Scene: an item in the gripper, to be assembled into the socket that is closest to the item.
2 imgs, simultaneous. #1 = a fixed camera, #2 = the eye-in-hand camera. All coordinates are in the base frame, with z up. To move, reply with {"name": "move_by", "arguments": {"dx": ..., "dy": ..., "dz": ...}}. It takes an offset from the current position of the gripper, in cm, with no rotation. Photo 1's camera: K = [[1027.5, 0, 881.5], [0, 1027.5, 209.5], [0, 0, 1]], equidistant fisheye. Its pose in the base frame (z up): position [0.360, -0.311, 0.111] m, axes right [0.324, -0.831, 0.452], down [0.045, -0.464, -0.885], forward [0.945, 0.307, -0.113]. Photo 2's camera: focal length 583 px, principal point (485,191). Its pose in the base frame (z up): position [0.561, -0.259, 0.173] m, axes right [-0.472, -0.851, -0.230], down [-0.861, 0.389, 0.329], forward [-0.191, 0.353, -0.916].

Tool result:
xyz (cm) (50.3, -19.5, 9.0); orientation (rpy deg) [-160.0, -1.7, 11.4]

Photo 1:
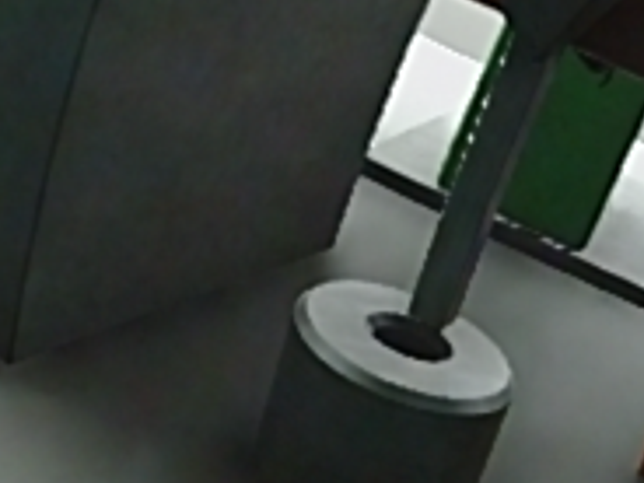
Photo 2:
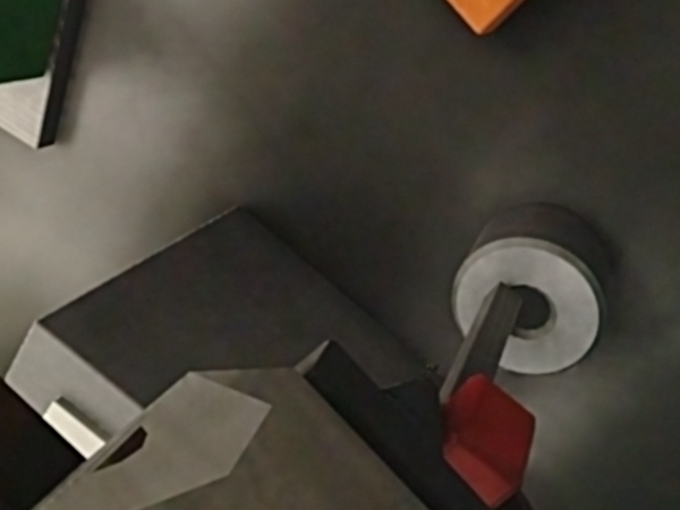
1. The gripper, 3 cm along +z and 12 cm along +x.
{"name": "move_by", "arguments": {"dx": 12.0, "dy": 0.0, "dz": 3.0}}

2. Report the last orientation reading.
[-160.0, -1.7, 11.4]
